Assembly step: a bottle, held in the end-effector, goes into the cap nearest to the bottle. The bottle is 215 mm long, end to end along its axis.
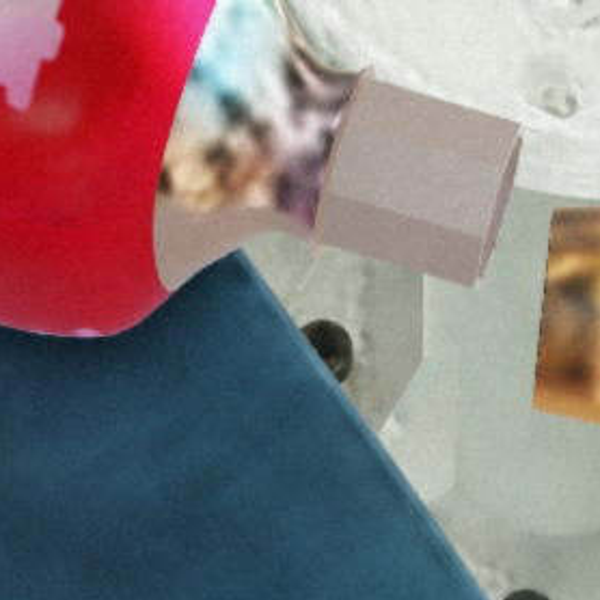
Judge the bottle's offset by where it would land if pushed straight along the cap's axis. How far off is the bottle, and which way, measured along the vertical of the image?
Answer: 12.9 mm toward the top
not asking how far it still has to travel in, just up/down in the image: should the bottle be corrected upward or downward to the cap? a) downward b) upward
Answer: a
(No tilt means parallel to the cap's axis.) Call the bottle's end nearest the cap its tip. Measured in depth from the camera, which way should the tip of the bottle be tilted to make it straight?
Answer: Away from the camera
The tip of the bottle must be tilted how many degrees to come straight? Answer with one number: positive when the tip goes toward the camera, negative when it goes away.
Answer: -4°
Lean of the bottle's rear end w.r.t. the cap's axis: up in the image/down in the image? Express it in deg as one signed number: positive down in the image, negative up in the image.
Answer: -10
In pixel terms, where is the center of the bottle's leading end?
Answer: [500, 208]
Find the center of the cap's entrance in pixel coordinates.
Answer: [542, 308]
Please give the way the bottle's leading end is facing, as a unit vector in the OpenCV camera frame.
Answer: [0.96, 0.29, 0.04]
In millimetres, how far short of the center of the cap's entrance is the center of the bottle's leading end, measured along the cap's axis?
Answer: 7.0 mm
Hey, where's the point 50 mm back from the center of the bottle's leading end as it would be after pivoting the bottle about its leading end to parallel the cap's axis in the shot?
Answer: [129, 165]
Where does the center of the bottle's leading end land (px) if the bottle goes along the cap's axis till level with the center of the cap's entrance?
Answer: [552, 213]
